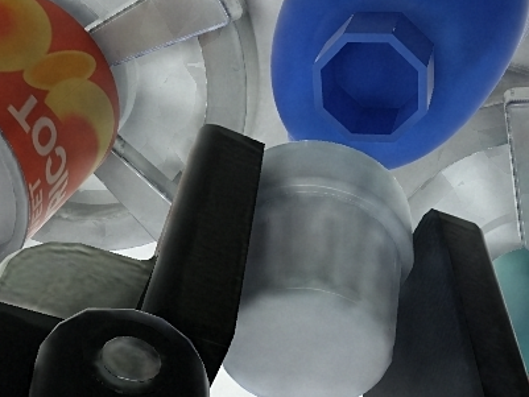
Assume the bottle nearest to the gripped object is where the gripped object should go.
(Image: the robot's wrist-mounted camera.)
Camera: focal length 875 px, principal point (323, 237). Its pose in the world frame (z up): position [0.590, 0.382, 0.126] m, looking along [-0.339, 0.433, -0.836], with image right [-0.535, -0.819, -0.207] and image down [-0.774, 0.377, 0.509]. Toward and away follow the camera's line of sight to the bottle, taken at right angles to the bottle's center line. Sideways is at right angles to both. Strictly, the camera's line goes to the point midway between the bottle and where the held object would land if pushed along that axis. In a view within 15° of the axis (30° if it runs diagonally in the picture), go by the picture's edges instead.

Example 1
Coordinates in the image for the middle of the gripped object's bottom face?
(313, 221)
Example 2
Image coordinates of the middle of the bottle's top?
(369, 89)
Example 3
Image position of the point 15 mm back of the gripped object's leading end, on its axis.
(308, 299)
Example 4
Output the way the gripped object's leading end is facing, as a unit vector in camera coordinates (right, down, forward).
[0.04, -0.61, 0.79]
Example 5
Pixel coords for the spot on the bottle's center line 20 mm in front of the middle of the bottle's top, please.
(345, 141)
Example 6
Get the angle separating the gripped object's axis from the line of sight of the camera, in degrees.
37
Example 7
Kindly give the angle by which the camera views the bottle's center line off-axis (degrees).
23
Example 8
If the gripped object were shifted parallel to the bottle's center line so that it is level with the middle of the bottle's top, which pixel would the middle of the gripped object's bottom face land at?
(361, 112)
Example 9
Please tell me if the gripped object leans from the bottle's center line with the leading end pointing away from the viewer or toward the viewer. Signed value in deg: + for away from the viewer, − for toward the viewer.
-3
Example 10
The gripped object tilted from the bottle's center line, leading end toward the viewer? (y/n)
yes
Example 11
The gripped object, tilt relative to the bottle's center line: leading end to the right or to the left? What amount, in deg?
12° left
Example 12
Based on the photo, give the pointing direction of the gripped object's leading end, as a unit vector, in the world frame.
[0.19, 0.08, -0.98]
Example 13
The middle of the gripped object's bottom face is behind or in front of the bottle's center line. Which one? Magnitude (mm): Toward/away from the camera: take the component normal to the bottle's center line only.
4 mm behind
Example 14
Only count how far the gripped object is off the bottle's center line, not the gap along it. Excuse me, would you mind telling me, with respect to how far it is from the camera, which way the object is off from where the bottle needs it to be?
Too far from the camera
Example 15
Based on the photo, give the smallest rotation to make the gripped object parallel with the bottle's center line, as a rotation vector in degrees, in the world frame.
[-5, 11, 0]
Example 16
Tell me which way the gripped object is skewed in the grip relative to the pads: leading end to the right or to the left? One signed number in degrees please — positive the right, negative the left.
1
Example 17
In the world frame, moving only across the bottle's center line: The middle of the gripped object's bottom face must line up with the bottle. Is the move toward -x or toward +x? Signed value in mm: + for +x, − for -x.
3
